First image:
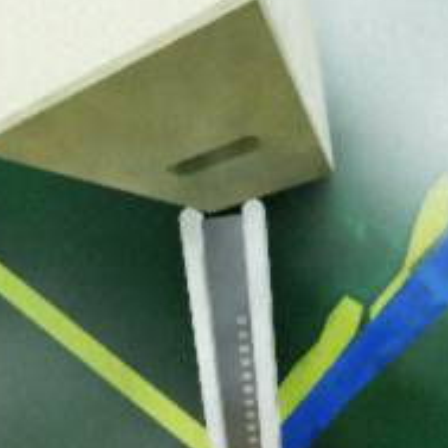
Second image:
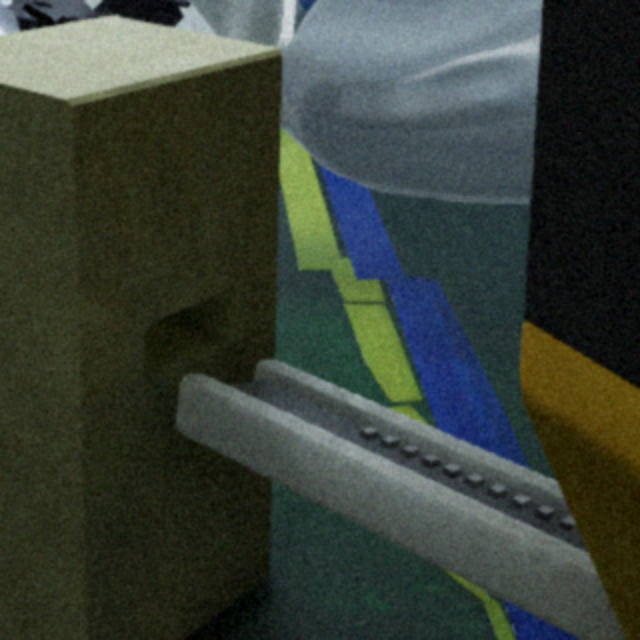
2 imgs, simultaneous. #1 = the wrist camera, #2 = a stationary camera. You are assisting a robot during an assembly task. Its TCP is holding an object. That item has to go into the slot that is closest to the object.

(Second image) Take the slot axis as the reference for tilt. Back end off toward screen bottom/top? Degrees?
Toward screen bottom, 3°
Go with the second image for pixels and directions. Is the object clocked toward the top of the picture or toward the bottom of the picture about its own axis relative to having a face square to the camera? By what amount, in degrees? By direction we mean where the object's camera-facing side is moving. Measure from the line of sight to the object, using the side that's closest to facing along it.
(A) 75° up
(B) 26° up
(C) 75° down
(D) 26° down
D
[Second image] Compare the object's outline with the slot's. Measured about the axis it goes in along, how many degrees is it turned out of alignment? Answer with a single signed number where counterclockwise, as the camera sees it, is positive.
-10 degrees
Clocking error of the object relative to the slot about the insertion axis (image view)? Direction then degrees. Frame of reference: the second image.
CW 10 deg
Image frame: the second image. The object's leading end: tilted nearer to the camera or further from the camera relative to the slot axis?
further
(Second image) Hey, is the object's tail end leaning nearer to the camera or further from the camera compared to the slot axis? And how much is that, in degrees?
7° nearer
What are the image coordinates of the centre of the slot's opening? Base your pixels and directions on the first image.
(214, 157)
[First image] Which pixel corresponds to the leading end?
(221, 205)
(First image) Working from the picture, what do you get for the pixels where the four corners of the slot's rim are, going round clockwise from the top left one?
(161, 169), (253, 133), (265, 146), (182, 177)
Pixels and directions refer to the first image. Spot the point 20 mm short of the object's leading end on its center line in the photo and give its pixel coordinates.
(232, 316)
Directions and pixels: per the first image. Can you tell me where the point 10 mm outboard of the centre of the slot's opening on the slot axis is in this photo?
(227, 221)
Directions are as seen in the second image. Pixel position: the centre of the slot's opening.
(192, 335)
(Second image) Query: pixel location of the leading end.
(222, 391)
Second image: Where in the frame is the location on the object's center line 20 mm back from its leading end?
(350, 451)
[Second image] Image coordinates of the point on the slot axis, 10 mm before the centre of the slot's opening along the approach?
(257, 358)
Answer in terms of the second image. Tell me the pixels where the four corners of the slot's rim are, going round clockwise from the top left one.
(144, 326), (236, 285), (235, 342), (144, 388)
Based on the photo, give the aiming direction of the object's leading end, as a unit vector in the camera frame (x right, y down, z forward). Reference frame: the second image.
[-0.74, -0.23, 0.63]
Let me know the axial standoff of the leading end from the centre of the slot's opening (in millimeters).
6.4
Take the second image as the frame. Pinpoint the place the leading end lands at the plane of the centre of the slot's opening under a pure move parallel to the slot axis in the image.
(180, 375)
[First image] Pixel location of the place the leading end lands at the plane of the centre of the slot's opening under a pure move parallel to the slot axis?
(213, 167)
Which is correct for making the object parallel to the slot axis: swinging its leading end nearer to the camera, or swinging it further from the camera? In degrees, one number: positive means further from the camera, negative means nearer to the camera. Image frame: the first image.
+1
